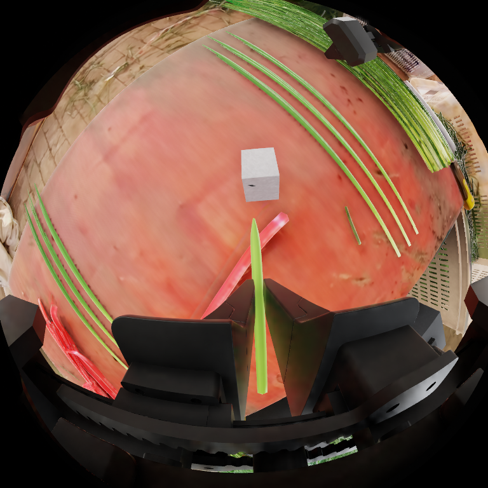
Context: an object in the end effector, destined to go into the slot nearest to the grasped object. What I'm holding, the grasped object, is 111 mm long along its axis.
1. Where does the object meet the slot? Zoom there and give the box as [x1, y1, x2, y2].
[210, 150, 310, 250]
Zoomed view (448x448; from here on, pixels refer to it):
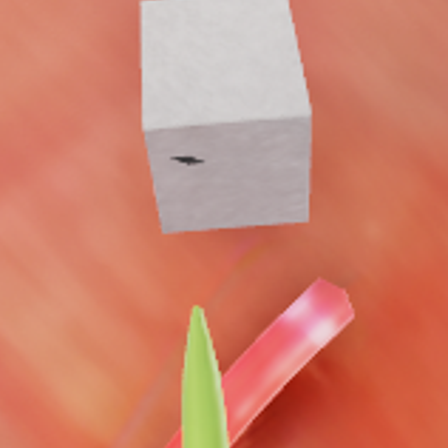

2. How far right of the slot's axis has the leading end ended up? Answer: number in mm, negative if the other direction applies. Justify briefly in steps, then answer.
Leading end at [197, 306], slot at [189, 160]
Gap along the axis ≈ 33.3 mm
Pushed straight in, it lands at [187, 152]
Its miss has a component of 0.8 px left
Scale that way ≈ 5.61 px/mm
Offset = 0.8 / 5.61 = 0.1 mm
Final answer: -0.1

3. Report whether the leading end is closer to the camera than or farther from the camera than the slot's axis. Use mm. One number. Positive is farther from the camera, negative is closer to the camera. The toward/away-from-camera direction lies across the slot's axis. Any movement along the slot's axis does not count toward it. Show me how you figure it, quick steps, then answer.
Leading end at [197, 306], slot at [189, 160]
Gap along the axis ≈ 33.3 mm
Pushed straight in, it lands at [187, 152]
Its miss has a component of 8.3 px closer to the camera
Scale that way ≈ 3.88 px/mm
Offset = 8.3 / 3.88 = 2.1 mm
Final answer: -2.1

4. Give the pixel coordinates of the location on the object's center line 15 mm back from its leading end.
[202, 390]

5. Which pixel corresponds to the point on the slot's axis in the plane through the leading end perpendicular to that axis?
[198, 313]
